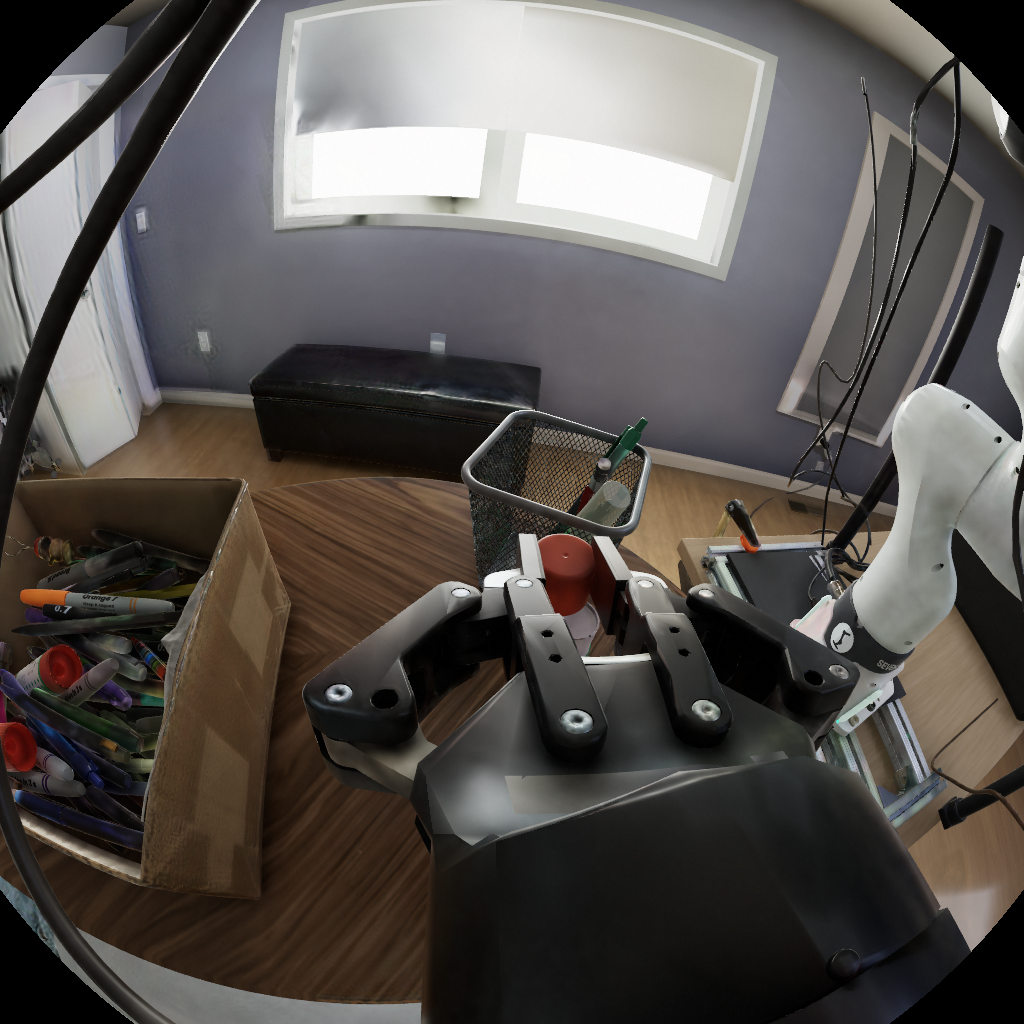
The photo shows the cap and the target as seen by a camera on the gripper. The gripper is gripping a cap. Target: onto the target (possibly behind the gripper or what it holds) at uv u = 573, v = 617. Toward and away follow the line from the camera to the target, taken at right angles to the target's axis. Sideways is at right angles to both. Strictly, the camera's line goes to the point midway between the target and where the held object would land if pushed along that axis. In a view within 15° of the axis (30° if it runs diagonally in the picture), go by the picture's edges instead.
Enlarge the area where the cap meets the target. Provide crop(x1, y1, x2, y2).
crop(420, 500, 610, 690)
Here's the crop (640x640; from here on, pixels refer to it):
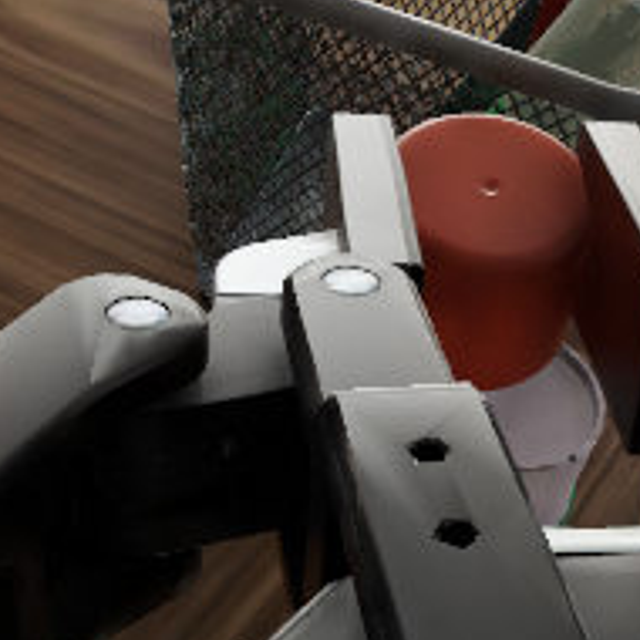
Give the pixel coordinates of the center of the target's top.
(518, 395)
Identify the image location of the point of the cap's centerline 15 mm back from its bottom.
(480, 224)
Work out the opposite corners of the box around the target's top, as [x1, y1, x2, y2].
[429, 323, 605, 473]
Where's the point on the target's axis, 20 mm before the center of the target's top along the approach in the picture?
(558, 300)
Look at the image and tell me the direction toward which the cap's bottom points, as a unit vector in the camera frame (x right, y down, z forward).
[-0.07, 0.77, 0.64]
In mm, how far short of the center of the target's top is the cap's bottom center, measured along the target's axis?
12 mm
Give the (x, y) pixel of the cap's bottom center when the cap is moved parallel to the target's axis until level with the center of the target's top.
(441, 365)
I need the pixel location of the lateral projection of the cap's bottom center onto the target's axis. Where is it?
(542, 339)
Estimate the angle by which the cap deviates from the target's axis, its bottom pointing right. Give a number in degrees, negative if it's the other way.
4
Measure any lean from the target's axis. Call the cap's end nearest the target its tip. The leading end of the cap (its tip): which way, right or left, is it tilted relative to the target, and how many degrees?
Right, 4°
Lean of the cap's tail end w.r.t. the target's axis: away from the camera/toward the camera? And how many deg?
0 degrees
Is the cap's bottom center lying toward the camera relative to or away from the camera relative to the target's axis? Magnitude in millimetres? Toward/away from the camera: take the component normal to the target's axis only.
0 mm
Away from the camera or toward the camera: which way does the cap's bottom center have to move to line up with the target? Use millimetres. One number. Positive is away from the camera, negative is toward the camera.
0
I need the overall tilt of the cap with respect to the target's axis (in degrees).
4
